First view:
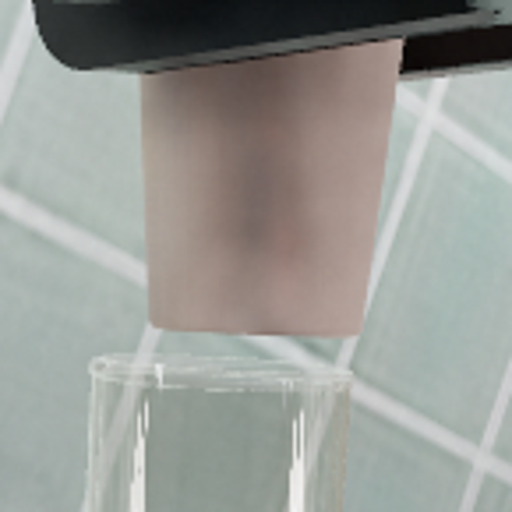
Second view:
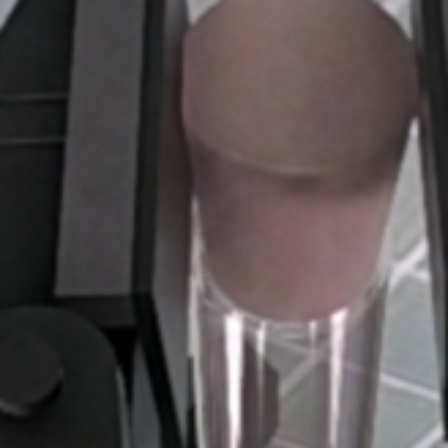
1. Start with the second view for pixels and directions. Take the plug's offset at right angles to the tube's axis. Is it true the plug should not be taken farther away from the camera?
No
